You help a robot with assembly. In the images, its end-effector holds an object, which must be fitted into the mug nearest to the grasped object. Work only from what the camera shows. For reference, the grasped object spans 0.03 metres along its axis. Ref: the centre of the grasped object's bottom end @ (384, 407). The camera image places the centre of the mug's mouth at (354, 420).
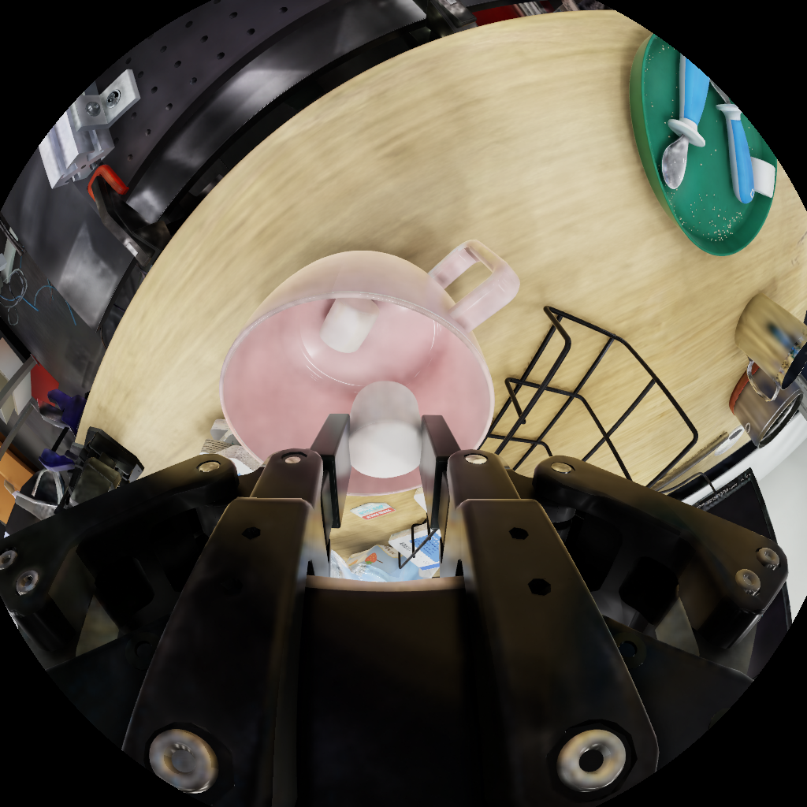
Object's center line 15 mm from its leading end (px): (384, 428)
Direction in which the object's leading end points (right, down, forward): [-0.06, -0.53, 0.85]
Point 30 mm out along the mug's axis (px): (349, 476)
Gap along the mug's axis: 2.9 mm
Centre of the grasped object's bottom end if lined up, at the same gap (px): (353, 425)
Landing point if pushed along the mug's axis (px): (384, 402)

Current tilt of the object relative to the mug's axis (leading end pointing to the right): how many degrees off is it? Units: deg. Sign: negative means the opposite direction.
0

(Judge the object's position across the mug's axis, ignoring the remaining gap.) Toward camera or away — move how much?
12.2 mm away from the camera.

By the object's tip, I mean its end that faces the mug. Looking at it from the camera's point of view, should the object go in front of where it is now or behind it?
behind

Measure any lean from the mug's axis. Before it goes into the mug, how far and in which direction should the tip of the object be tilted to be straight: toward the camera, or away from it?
12° toward the camera

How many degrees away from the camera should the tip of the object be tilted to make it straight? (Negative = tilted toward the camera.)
-12°
